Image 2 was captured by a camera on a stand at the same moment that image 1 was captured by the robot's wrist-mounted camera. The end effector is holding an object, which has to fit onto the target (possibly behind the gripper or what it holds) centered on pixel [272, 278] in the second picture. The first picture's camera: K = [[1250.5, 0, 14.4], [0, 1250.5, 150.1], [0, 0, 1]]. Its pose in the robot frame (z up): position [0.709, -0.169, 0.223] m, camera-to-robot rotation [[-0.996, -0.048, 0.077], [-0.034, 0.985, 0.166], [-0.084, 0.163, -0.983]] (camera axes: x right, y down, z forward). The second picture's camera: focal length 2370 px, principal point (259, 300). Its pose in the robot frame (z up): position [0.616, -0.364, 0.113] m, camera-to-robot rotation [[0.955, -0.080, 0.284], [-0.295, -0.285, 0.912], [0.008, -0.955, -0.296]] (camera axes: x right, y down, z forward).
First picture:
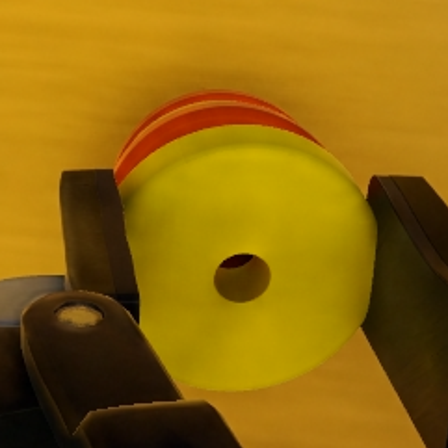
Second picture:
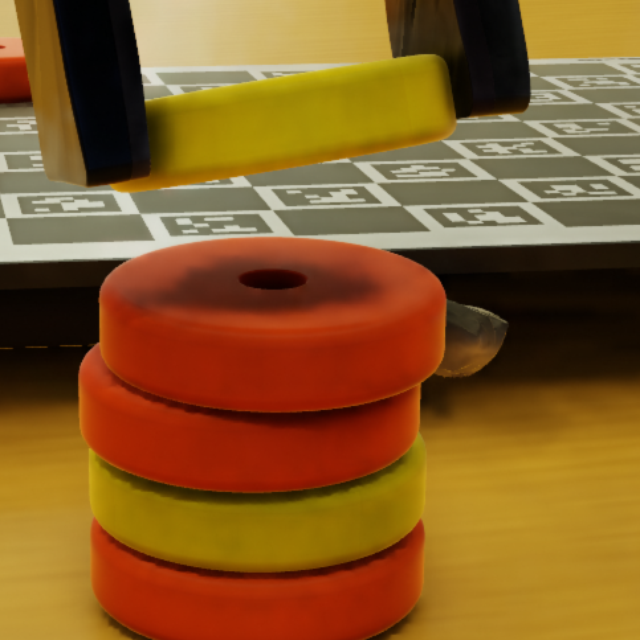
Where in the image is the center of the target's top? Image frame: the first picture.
(227, 233)
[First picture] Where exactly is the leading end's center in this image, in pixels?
(230, 244)
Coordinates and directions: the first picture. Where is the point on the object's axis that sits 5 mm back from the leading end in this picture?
(237, 262)
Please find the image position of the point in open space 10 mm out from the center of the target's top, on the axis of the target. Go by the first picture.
(233, 249)
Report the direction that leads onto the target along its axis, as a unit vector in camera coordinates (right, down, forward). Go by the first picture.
[0.08, -0.16, 0.98]
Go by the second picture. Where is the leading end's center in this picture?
(284, 165)
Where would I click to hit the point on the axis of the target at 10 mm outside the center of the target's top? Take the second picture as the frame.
(273, 190)
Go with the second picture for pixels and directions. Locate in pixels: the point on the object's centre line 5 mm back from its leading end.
(276, 119)
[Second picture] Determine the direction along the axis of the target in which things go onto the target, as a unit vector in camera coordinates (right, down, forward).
[-0.01, 0.96, 0.30]
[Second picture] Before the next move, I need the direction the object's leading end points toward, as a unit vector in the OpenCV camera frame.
[0.17, 0.98, 0.07]
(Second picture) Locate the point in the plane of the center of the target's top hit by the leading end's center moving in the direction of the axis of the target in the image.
(283, 281)
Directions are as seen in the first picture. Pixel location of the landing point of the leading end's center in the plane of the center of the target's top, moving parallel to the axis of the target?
(223, 224)
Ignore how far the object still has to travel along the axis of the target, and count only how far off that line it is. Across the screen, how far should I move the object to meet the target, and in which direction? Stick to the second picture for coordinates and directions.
1.1 mm to the left
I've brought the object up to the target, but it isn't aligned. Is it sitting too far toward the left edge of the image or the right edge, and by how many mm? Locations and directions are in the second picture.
The right edge, 1.1 mm
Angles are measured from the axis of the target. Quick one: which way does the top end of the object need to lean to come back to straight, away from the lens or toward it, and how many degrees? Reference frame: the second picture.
Toward the lens, 12.9°
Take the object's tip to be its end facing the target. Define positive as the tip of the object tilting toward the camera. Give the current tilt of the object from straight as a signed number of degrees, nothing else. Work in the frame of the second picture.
12.9
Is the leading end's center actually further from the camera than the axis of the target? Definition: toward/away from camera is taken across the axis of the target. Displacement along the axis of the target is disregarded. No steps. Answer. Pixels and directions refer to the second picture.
no
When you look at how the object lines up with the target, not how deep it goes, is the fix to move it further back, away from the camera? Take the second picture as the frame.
Yes
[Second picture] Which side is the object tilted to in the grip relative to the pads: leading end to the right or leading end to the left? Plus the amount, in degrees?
0.0°
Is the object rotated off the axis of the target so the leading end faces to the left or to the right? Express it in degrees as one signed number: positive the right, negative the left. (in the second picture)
10.2
